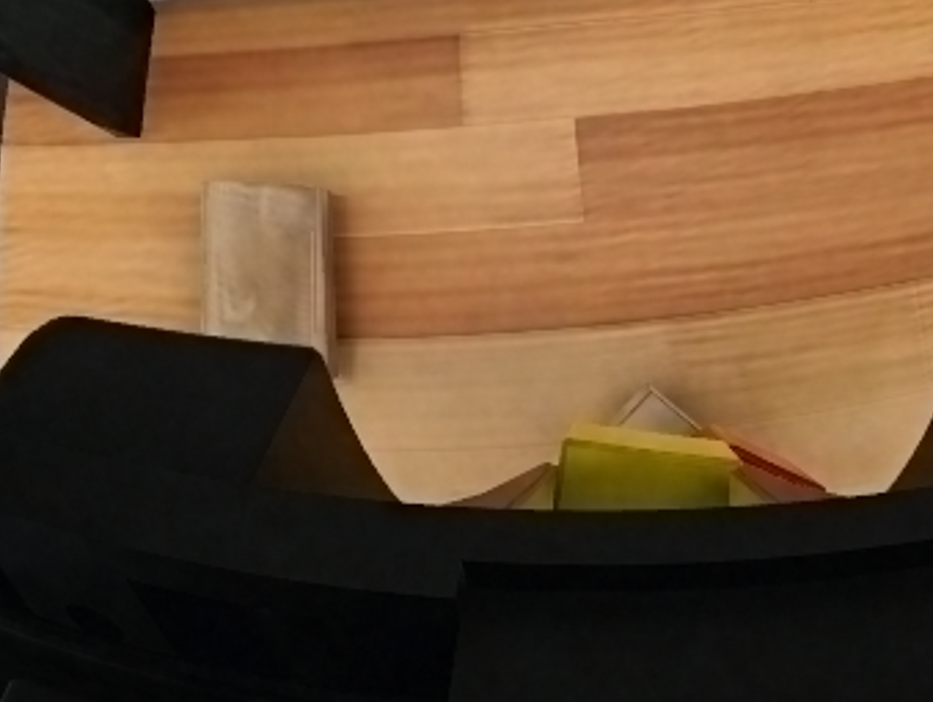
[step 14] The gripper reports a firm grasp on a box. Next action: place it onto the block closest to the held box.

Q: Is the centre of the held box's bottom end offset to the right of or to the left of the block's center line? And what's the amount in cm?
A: left, 1.8 cm
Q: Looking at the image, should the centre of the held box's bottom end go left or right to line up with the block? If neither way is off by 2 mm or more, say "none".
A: right
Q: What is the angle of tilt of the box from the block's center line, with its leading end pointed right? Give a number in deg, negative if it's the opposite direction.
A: 1
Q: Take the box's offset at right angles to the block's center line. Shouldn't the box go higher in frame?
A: No
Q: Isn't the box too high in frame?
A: Yes
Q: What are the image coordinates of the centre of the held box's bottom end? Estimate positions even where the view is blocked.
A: (639, 505)
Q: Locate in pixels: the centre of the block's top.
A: (732, 547)
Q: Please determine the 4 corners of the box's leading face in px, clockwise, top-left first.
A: (574, 420), (726, 440), (704, 585), (551, 565)
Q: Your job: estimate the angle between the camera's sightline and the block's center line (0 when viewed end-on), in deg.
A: 15°
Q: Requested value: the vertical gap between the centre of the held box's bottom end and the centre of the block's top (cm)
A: 0.4 cm
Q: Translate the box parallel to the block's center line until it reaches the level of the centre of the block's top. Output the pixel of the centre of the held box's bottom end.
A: (639, 502)
